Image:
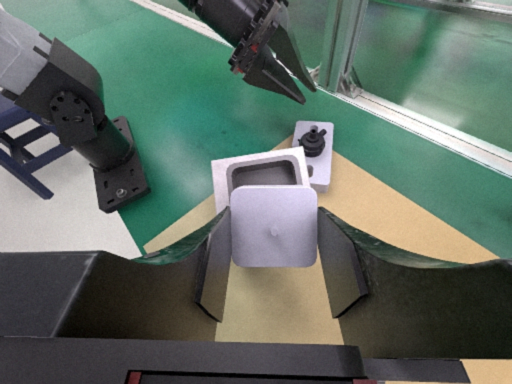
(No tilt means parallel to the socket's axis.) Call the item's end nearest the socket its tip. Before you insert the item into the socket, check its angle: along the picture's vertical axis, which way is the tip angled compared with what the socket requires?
Up

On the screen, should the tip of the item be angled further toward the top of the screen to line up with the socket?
No

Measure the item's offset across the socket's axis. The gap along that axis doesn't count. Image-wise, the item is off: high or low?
Low

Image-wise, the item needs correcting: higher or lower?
Higher

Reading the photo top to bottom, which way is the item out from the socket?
Toward the bottom

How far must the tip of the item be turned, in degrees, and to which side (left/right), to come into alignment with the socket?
2.5 degrees, right

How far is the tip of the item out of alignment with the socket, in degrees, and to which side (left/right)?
2.5 degrees, left

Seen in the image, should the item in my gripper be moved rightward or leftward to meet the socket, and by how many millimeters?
Leftward, 6.0 mm

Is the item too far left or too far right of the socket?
right

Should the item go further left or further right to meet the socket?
left

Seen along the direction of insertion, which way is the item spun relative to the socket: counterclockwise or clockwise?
It's spun clockwise.

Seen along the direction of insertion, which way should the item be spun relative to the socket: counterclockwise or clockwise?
It should be spun counterclockwise.

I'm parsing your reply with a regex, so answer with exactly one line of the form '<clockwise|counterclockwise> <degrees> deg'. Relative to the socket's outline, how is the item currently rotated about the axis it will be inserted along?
clockwise 7.8 deg
